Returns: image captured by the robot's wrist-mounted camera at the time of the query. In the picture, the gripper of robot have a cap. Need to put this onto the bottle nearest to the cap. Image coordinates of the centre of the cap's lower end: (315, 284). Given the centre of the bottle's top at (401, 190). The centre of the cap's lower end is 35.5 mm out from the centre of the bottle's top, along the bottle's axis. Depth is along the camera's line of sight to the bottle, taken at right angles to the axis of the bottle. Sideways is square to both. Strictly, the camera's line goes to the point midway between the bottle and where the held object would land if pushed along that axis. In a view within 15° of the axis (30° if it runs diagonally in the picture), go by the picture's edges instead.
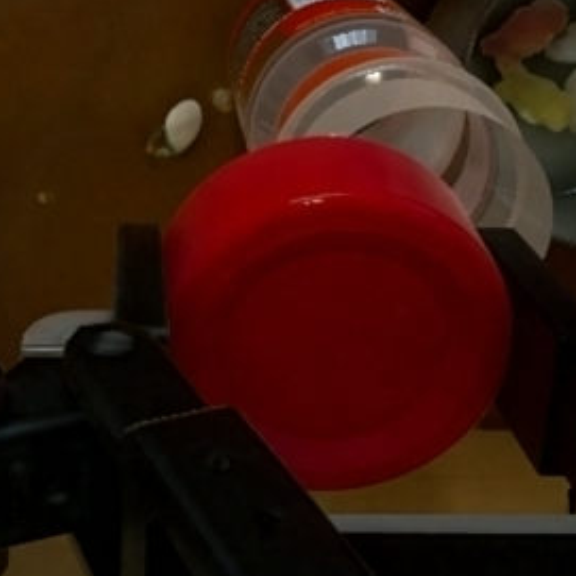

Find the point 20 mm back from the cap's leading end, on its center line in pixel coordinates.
(337, 356)
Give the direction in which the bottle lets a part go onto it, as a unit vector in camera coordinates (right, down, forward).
[-0.01, -0.30, 0.96]
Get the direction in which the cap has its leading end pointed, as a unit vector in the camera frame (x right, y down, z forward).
[-0.01, -0.37, 0.93]
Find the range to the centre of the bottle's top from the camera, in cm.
20.5 cm
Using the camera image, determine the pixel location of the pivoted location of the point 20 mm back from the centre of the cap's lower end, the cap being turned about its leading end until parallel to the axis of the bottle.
(337, 347)
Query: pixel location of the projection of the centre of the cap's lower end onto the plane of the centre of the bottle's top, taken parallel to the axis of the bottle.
(287, 201)
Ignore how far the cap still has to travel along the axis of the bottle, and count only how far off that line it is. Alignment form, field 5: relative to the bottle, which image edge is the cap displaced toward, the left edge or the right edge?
Left edge
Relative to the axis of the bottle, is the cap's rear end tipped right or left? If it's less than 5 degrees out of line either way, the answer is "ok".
ok
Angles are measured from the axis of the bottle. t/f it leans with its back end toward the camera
false
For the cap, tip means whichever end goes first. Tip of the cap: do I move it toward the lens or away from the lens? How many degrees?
Away from the lens, 4°
